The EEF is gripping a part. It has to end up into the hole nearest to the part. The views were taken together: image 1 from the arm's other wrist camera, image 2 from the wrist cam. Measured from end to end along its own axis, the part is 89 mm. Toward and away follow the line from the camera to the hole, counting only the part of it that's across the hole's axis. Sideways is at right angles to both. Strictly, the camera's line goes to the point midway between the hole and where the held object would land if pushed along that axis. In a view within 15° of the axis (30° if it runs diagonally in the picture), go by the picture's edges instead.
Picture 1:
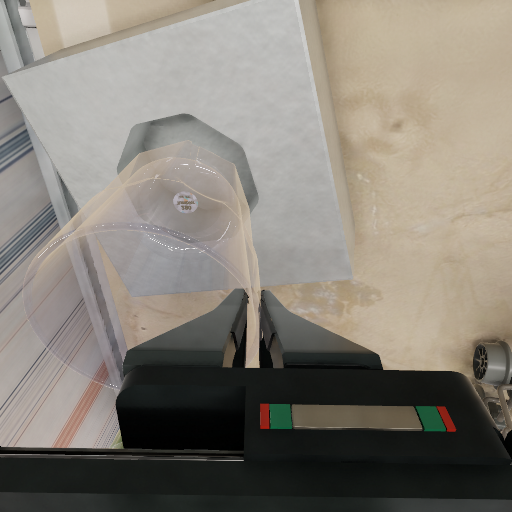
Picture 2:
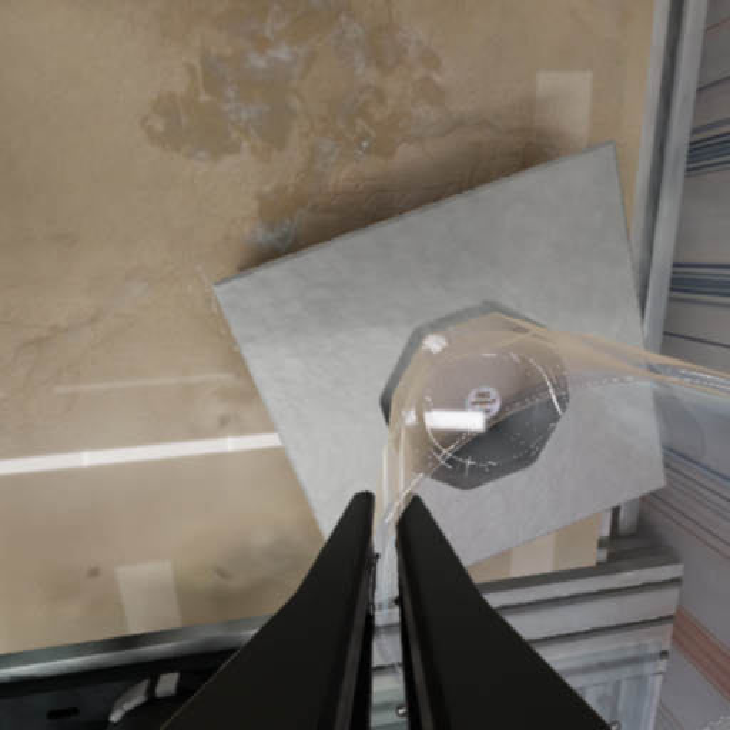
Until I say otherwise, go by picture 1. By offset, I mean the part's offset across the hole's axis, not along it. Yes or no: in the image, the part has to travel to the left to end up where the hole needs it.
Yes
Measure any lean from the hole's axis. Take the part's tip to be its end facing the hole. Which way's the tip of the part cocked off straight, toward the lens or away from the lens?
Away
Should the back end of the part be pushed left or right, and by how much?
Left, 7°
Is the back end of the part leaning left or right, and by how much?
Right, 7°
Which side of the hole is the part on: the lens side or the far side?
the far side
